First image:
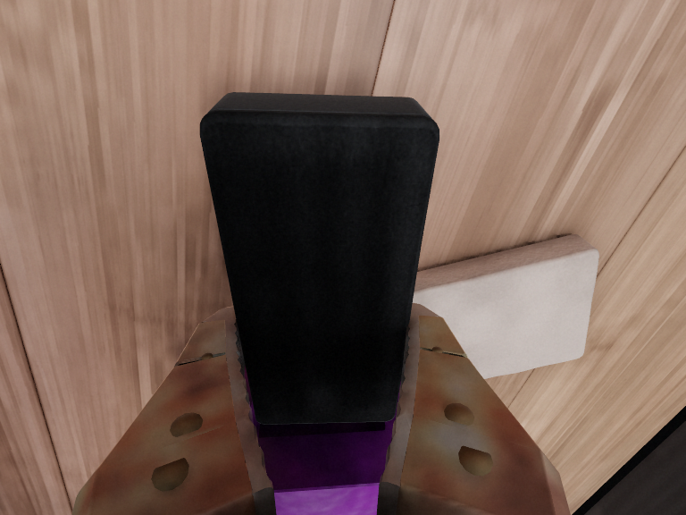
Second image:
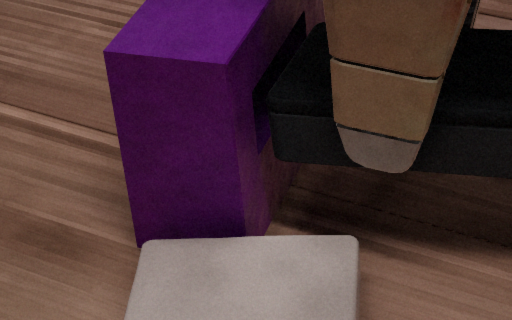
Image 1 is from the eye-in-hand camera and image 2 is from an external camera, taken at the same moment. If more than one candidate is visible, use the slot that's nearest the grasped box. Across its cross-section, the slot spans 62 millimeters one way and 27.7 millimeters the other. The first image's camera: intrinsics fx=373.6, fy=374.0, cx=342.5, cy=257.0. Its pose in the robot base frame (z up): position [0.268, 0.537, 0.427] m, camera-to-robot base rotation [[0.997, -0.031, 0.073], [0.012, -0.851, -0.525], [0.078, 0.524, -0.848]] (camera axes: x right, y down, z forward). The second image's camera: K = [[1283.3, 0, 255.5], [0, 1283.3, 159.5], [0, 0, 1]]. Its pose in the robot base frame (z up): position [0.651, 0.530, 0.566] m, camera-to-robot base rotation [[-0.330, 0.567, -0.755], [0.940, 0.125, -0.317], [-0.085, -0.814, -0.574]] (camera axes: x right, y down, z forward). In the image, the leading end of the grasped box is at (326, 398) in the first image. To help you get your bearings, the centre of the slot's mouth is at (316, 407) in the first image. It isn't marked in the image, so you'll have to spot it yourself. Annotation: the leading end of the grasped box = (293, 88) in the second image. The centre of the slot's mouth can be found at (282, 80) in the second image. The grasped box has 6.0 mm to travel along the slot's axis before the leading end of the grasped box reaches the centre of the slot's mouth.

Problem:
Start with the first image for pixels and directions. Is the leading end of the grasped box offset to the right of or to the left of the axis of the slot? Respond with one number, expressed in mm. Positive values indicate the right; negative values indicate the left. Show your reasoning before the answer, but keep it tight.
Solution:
Leading end at (326, 398), slot at (316, 407)
Gap along the axis ≈ 6.0 mm
Pushed straight in, it lands at (326, 407)
Its miss has a component of 9.9 px to the right
Scale that way ≈ 2.11 px/mm
Offset = 9.9 / 2.11 = 4.7 mm
So: 4.7
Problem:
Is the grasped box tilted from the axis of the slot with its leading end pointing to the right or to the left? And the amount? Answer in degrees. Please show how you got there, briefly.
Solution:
Leading end at (326, 398)
50 mm back along its center line: (326, 321)
If it were straight, that would be at (324, 316)
The difference has a component of 1.0 px to the right
At about 2.55 px/mm, that's 1.0 / 2.55 = 0.4 mm
Its rear end leans asin(0.4 / 50) = 0° that way
So: 0 degrees
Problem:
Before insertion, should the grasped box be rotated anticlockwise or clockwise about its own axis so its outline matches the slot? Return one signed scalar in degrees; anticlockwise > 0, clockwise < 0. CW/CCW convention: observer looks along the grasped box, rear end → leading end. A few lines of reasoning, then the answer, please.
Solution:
Across its leading end, its midline runs from (263, 400) to (387, 397)
Matched to the slot, that would run from (263, 401) to (387, 395)
So it's rolled about 2° clockwise
So: 2
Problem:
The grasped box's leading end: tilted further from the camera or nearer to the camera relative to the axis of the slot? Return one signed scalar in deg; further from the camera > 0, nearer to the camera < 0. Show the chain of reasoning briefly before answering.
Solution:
If it were straight, the grasped box would be seen about 38° from end-on
It's seen about 34° from end-on
Its rear end leans 38 - 34 = 4° nearer to the camera, so its leading end points further from the camera
So: 4
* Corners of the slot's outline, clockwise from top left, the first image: (254, 386), (377, 380), (386, 430), (246, 438)
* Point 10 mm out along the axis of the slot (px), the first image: (316, 393)
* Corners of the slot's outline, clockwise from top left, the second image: (304, 9), (309, 70), (258, 156), (251, 92)
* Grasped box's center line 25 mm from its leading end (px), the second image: (357, 92)
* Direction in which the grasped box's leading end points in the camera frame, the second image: [-0.93, -0.08, 0.36]
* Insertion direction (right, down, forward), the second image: [-0.94, -0.12, 0.32]
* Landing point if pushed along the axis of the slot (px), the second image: (278, 86)
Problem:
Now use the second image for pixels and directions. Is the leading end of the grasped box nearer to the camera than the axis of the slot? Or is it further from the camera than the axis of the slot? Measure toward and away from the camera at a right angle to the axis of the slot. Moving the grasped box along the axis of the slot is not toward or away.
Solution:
Nearer
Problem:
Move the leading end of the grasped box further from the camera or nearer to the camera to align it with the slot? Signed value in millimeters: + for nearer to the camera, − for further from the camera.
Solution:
-4.0
